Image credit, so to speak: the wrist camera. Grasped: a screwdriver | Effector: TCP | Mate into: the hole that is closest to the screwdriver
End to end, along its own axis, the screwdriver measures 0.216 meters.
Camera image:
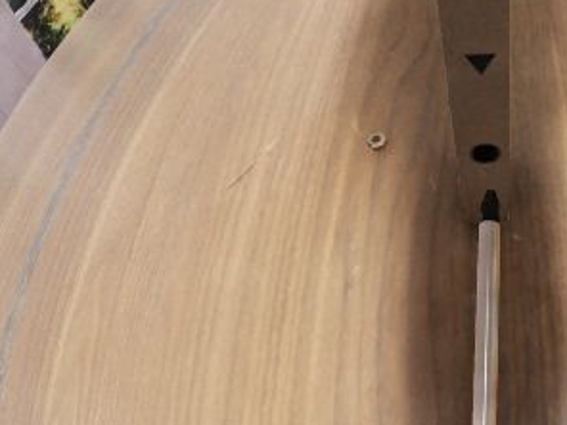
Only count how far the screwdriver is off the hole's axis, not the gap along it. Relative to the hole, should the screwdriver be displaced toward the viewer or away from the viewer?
Away from the viewer

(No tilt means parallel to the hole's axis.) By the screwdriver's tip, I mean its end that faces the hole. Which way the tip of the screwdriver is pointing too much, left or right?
It points too much to the right.

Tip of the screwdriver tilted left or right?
Right

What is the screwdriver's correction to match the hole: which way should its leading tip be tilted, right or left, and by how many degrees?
Left, 4.5 degrees

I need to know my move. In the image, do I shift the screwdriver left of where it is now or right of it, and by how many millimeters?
Left of it, 1.0 mm

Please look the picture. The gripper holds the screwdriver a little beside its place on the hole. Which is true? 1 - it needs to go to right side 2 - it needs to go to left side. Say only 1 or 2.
2

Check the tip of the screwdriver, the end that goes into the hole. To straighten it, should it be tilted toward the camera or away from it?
Away from it

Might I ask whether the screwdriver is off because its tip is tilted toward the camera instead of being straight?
Yes

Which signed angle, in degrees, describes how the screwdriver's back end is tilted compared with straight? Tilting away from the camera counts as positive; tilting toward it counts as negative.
+8.0°
